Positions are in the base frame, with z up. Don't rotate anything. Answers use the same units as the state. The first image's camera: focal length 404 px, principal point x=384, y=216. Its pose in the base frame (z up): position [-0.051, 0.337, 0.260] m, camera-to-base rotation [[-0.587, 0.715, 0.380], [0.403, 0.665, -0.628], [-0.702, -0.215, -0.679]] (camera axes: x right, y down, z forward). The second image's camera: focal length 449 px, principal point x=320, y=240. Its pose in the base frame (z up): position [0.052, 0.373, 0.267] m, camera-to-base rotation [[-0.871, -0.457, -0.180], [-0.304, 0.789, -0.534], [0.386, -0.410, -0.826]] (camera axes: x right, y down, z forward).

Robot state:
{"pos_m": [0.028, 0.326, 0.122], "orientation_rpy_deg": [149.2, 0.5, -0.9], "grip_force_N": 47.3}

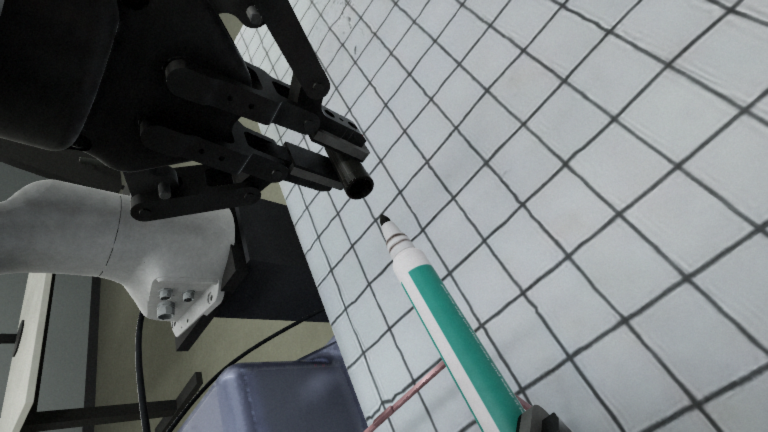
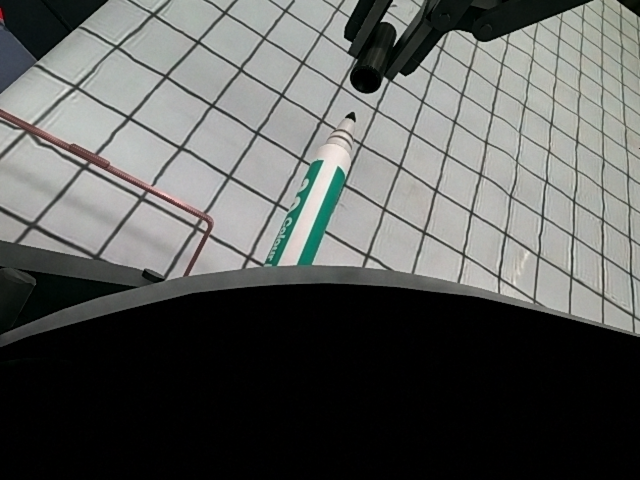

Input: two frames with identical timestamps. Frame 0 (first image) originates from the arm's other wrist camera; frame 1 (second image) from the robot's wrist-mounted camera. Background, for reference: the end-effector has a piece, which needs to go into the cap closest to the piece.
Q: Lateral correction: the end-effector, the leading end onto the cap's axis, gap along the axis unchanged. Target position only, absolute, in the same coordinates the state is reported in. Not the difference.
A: [0.029, 0.326, 0.125]

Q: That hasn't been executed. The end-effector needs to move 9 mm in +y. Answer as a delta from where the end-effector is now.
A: [0.000, 0.009, 0.000]
